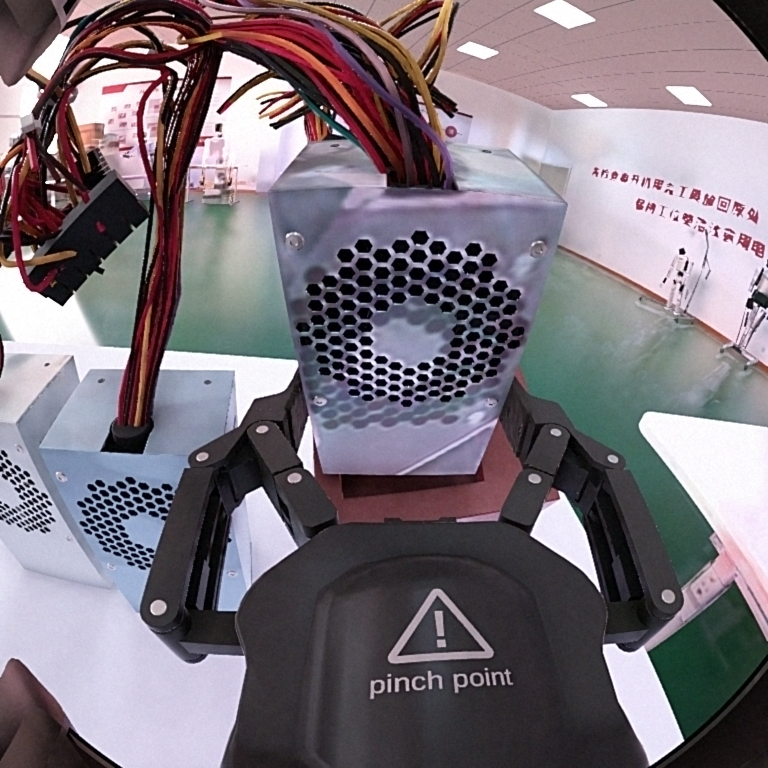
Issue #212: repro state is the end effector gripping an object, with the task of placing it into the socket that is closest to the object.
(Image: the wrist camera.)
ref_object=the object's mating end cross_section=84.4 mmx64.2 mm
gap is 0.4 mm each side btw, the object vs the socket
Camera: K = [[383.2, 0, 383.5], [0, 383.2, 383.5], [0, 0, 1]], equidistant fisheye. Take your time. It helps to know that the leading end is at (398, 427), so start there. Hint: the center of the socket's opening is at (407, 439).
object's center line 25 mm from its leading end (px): (400, 400)
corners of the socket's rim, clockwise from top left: (334, 400), (463, 387), (485, 481), (341, 498)
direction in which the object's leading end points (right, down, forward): [-0.01, 0.67, 0.75]
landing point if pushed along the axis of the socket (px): (397, 434)
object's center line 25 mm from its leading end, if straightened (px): (401, 407)

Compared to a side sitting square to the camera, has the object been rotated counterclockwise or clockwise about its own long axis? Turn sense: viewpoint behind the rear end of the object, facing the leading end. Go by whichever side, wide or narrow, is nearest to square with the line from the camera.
counterclockwise

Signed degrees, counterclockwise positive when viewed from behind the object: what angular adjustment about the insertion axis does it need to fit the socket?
+7

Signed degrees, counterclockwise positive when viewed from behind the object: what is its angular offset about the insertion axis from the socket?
-7

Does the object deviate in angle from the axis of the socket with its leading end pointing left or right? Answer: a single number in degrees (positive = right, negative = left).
2

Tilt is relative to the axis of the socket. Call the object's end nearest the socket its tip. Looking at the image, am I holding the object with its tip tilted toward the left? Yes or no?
No

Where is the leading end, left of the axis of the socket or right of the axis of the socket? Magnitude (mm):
6.2 mm left

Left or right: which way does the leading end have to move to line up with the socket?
right

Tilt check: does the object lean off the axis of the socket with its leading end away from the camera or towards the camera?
towards

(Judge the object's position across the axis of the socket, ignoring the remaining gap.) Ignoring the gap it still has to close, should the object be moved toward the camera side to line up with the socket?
Yes

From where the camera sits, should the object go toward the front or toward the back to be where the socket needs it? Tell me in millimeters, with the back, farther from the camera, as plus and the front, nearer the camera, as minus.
-2.8 mm
